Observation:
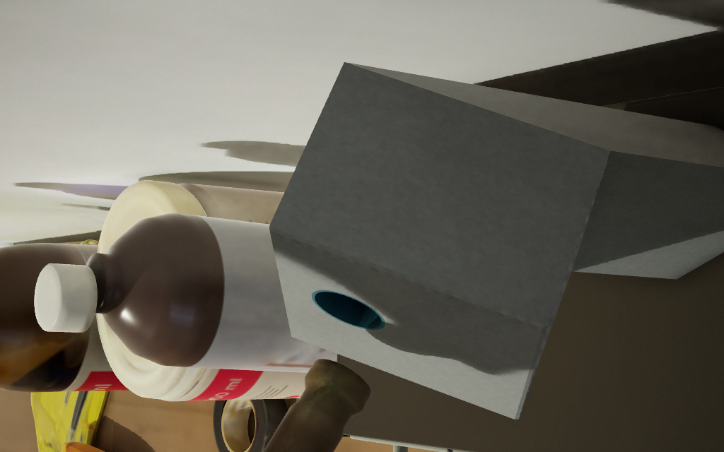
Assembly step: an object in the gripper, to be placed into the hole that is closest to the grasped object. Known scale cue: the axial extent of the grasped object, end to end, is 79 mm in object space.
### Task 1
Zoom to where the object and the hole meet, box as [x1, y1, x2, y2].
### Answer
[260, 232, 480, 452]
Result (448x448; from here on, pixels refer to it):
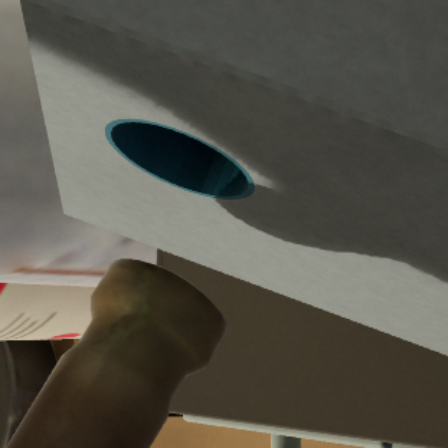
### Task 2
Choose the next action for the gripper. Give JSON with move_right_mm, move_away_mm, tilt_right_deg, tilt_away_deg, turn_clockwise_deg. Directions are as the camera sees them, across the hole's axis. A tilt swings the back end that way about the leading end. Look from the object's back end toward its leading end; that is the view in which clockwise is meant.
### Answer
{"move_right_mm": -4.5, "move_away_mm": -7.6, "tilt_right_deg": 6, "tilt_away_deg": 6, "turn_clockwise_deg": 0}
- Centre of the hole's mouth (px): x=179, y=159
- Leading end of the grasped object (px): x=172, y=290
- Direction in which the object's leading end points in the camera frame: [0.45, -0.77, 0.45]
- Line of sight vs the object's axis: 68.8°
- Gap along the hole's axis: 10.9 mm
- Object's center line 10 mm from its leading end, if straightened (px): x=135, y=378
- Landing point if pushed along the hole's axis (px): x=211, y=197
